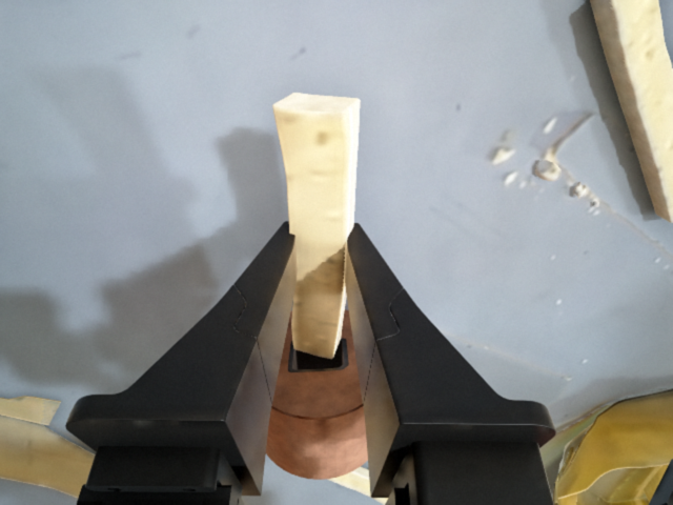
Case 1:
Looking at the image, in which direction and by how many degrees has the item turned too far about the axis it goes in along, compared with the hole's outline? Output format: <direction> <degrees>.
clockwise 20

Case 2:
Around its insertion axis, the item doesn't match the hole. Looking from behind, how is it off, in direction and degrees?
Clockwise by 20°

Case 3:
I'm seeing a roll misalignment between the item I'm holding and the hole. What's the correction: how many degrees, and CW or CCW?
20° CCW

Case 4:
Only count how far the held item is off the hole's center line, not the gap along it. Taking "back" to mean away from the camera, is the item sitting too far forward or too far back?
too far back

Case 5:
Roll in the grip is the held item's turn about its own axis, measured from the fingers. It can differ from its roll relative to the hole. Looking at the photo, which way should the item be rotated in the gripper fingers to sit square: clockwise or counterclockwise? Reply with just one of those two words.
counterclockwise

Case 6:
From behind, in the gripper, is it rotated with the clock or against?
with

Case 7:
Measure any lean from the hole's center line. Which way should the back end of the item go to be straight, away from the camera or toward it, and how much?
Away from the camera, 9 degrees.

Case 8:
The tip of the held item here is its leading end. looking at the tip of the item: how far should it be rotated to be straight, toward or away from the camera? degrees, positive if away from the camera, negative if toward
-9°

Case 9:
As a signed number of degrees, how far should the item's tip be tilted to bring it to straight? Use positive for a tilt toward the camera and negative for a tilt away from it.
+9°
